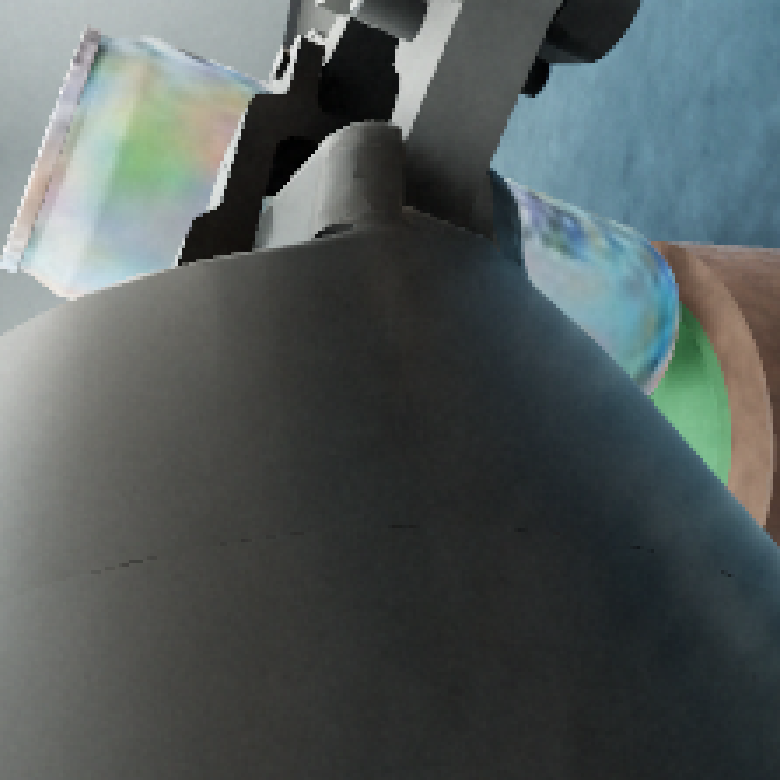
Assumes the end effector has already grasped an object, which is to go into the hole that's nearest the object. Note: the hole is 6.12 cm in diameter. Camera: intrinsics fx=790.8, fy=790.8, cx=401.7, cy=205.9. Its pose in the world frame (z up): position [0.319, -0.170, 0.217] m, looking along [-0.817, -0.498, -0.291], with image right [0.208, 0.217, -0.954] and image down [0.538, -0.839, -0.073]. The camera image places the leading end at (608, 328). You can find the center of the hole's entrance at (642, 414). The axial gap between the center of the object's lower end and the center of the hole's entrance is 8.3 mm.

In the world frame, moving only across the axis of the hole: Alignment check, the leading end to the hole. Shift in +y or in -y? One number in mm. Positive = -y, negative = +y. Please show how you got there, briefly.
Move down in the image ≈ 22.8 mm, along [0.69, -0.73, 0.00]
Move away from the camera ≈ -1.4 mm, along [-0.73, -0.69, 0.00]
y: 22.8 × -0.73 + -1.4 × -0.69 = -15.7 mm
Final answer: 15.7
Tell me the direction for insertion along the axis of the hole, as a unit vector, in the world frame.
[0.00, 0.00, -1.00]
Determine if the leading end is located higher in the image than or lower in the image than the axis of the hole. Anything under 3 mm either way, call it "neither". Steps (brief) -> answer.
Leading end at (608, 328), hole at (642, 414)
Gap along the axis ≈ 8.3 mm
Pushed straight in, it lands at (635, 329)
Its miss has a component of 85.5 px up in the image
Scale that way ≈ 3.74 px/mm
Offset = 85.5 / 3.74 = 22.9 mm
Final answer: higher
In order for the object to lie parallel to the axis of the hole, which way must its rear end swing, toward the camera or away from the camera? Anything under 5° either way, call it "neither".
away
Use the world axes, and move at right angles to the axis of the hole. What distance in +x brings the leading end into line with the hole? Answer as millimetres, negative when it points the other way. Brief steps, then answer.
Move down in the image ≈ 22.8 mm, along [0.69, -0.73, 0.00]
Move away from the camera ≈ -1.4 mm, along [-0.73, -0.69, 0.00]
x: 22.8 × 0.69 + -1.4 × -0.73 = 16.8 mm
Final answer: 16.8
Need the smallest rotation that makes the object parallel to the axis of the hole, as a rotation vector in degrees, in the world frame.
[16, 1, 0]
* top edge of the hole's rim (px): (636, 300)
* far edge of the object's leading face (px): (550, 328)
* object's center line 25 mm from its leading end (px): (536, 305)
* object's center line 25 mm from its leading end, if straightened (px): (526, 325)
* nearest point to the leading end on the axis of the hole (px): (615, 415)
